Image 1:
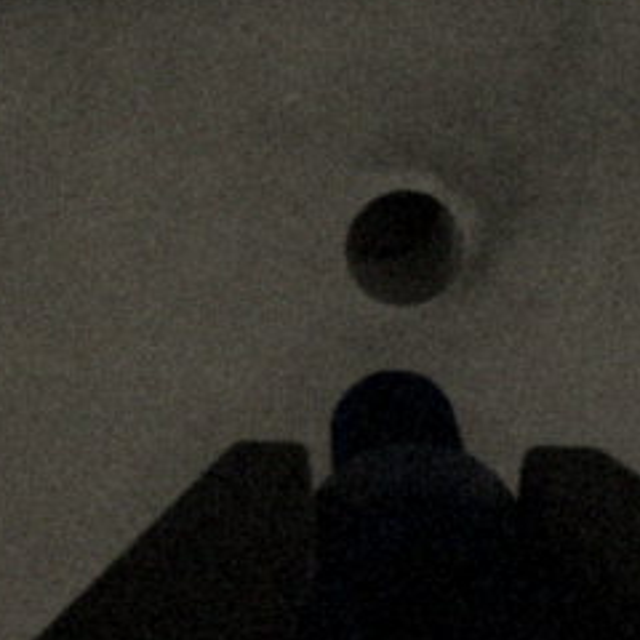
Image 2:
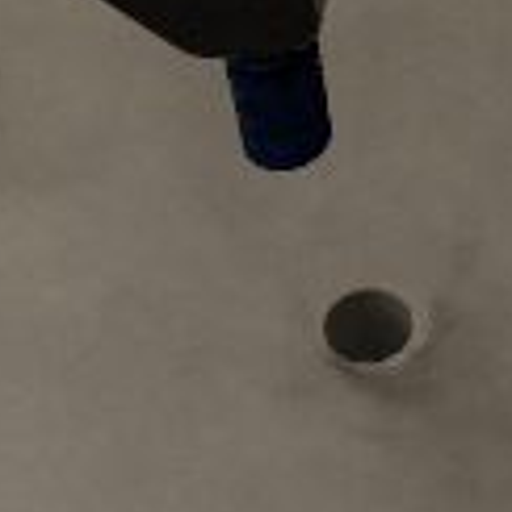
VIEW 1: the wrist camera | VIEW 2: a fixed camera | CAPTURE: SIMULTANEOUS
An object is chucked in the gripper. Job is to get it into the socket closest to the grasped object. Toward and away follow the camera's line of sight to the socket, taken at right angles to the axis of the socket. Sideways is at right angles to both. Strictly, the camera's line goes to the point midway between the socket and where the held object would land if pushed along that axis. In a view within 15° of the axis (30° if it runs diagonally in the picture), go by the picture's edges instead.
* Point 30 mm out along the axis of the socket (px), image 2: [333, 139]
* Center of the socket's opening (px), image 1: [405, 248]
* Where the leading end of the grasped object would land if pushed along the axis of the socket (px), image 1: [356, 314]

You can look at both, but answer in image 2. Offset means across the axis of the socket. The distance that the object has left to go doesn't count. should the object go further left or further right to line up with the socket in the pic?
further right

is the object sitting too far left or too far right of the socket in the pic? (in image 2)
too far left
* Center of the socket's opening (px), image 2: [368, 324]

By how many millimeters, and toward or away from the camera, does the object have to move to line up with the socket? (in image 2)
4.9 mm toward the camera.

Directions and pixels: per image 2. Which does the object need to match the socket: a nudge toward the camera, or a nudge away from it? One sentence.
It needs a nudge toward the camera.
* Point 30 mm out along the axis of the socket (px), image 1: [460, 371]
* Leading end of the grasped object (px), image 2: [287, 140]
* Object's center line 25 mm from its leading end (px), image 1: [417, 584]
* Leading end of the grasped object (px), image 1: [392, 427]
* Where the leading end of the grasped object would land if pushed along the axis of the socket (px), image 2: [322, 294]
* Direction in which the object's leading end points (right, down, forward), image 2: [0.25, 0.62, 0.75]

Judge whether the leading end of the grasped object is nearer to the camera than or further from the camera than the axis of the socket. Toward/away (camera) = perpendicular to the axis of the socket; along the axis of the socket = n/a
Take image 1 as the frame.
Further
